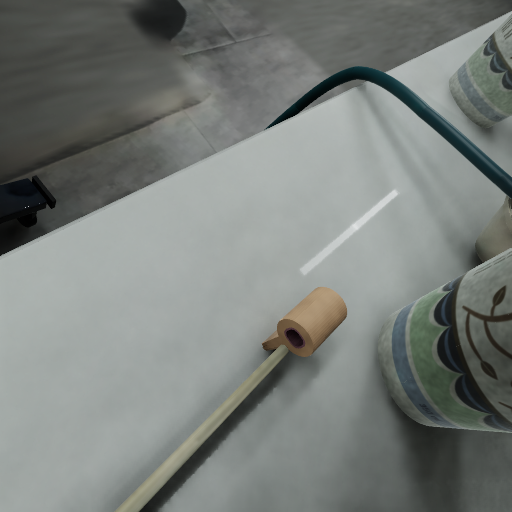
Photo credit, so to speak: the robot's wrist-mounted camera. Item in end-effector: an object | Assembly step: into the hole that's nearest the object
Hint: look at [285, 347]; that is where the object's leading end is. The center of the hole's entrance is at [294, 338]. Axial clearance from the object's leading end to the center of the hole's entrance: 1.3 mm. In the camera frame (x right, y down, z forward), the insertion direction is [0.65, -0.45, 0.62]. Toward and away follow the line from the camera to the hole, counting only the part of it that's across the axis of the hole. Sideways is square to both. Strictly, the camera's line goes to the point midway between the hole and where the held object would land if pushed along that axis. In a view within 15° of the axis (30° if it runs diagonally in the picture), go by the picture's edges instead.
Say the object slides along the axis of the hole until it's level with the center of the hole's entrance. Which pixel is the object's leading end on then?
[287, 345]
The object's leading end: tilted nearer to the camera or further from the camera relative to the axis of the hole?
Nearer
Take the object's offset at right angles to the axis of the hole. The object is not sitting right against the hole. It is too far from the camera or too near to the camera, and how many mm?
Too far from the camera, by 7.1 mm.
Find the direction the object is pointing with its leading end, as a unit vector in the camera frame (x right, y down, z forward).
[0.65, -0.51, 0.57]
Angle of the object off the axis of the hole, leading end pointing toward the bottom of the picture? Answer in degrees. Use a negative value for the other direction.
-1
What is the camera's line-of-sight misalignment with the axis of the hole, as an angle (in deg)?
55°
